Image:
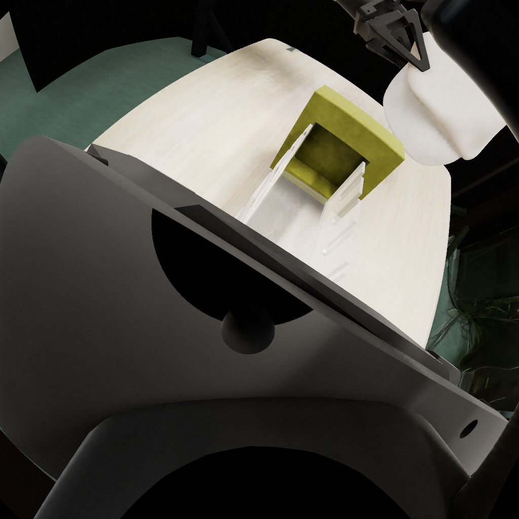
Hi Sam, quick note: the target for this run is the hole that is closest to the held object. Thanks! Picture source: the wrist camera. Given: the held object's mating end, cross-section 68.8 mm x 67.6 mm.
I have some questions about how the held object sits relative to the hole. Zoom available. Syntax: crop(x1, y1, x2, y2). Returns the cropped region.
crop(190, 80, 430, 320)
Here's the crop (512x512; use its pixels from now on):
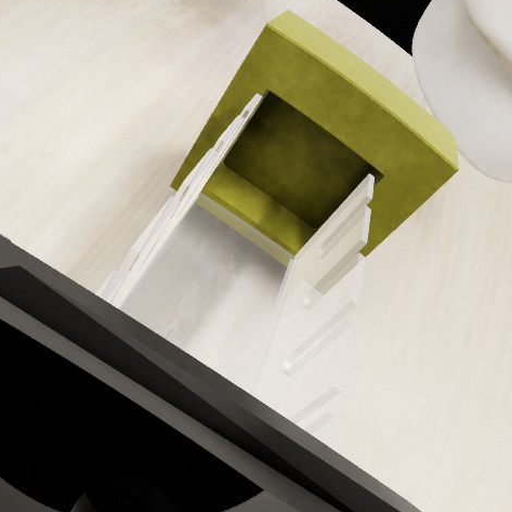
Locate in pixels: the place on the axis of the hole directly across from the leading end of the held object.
(286, 184)
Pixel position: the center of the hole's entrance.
(289, 179)
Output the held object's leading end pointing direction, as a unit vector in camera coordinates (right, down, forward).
[0.39, -0.71, 0.59]
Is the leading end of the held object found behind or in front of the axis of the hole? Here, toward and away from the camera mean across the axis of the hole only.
behind
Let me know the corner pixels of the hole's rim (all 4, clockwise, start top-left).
(266, 88), (384, 175), (305, 258), (203, 186)
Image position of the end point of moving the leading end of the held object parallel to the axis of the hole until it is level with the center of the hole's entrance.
(282, 178)
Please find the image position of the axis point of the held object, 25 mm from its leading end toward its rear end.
(269, 204)
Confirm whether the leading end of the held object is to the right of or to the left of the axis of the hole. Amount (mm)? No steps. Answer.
3 mm left
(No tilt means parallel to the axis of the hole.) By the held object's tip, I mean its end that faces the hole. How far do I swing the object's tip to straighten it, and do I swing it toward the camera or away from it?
4°, toward the camera
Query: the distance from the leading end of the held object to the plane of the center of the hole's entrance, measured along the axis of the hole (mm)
6
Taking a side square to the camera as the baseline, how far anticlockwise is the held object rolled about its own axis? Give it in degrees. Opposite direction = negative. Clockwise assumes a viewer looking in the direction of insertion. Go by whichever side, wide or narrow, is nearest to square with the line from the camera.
-11
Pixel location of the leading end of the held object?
(279, 182)
